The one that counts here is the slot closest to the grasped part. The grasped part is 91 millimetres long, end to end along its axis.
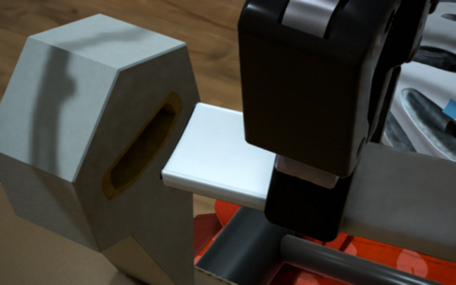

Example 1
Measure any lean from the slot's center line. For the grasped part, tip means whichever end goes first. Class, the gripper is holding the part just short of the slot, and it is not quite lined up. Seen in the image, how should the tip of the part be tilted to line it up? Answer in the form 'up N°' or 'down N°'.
up 6.7°
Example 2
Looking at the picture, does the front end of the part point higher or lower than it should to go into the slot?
lower
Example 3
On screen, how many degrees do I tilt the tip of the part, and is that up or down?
6.7°, up
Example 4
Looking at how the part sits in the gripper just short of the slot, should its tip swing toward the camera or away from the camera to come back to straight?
Its tip should swing 9.4° away from the camera.
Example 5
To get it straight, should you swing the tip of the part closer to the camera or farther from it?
farther
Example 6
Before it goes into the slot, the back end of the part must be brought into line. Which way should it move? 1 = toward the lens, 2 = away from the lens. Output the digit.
1
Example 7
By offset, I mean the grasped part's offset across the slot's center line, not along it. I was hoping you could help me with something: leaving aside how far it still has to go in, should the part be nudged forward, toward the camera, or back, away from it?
back
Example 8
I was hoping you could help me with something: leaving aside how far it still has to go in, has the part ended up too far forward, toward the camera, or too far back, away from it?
forward
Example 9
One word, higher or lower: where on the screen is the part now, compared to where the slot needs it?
higher
